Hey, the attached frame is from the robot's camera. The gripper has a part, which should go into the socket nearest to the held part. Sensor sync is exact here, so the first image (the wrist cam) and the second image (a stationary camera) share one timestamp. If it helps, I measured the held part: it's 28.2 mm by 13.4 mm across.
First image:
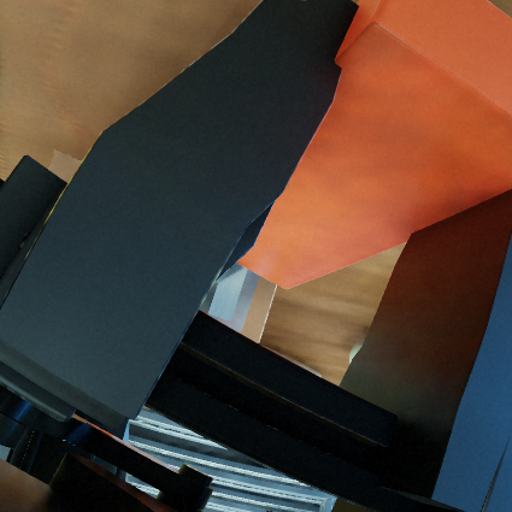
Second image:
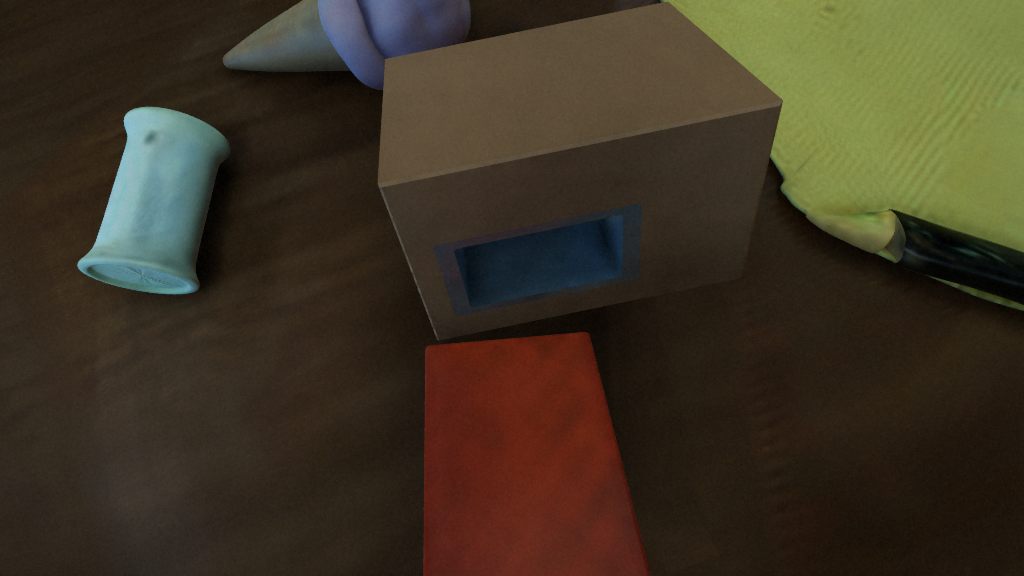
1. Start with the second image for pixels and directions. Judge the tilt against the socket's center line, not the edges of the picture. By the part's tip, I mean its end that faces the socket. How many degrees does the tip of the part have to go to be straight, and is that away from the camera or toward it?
3°, away from the camera
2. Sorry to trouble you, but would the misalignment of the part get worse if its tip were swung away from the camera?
No
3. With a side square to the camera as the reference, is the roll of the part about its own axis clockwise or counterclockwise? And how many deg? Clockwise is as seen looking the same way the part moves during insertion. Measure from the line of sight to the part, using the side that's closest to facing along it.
Clockwise, 3°
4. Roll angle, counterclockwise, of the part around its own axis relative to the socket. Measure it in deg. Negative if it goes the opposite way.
-7
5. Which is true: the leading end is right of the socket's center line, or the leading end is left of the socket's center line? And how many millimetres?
Left, 9.9 mm
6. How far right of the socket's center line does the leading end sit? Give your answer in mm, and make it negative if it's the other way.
-9.9
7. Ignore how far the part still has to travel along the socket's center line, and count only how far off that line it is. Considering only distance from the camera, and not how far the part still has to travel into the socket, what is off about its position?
It is too far from the camera
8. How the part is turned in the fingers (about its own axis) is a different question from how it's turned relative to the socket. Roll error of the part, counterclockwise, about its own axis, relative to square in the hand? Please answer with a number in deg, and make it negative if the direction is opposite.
2
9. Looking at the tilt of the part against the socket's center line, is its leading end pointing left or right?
Right
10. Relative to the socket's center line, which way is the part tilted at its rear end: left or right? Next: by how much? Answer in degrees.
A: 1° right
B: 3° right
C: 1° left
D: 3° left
D
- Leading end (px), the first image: (245, 236)
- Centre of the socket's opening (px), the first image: (182, 270)
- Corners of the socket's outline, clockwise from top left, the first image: (135, 218), (249, 264), (230, 321), (112, 275)
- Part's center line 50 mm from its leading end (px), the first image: (344, 165)
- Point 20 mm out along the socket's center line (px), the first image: (196, 257)
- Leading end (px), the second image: (508, 359)
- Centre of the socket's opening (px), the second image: (542, 263)
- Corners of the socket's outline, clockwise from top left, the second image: (453, 249), (623, 214), (622, 276), (470, 307)
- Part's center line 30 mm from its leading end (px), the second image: (529, 533)
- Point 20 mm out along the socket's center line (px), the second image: (566, 348)
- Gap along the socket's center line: 11.8 mm
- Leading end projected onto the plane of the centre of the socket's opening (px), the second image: (499, 312)
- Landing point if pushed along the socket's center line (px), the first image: (233, 245)
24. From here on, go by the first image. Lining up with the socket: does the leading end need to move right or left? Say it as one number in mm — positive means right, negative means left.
-12.2
